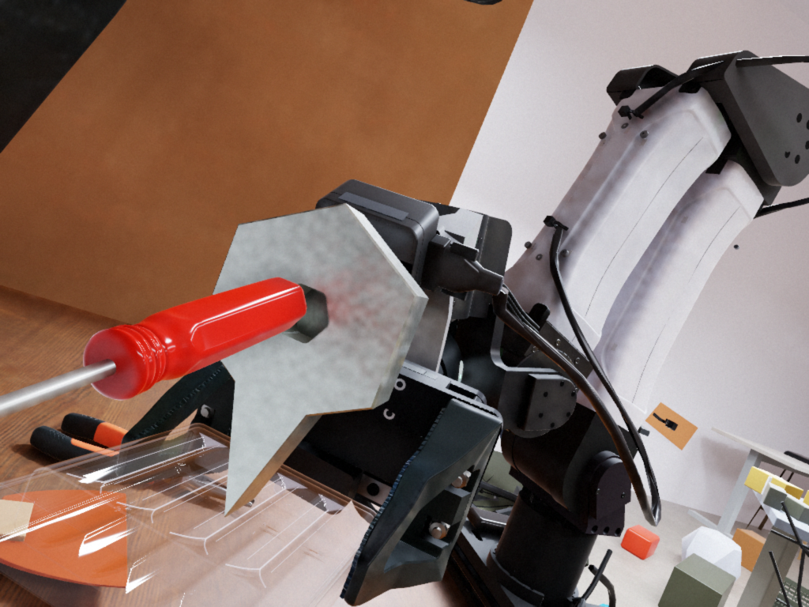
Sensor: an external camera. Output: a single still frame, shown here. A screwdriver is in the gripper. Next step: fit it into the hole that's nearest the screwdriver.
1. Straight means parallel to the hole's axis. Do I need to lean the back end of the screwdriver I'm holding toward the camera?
Yes.
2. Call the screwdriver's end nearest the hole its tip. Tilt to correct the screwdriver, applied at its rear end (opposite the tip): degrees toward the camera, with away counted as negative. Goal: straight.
3°
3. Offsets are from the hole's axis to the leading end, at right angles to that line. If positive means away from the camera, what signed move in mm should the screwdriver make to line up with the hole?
+0.7 mm
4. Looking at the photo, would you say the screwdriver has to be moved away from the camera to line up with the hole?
Yes
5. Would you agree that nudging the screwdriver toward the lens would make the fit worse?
Yes
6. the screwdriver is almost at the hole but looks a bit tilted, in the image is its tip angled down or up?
its tip is angled up.
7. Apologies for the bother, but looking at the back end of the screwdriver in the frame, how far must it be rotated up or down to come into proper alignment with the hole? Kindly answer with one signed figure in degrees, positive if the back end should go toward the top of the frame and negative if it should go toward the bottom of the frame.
+12°
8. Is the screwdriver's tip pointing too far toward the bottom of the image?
No
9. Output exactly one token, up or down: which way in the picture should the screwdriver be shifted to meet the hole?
down
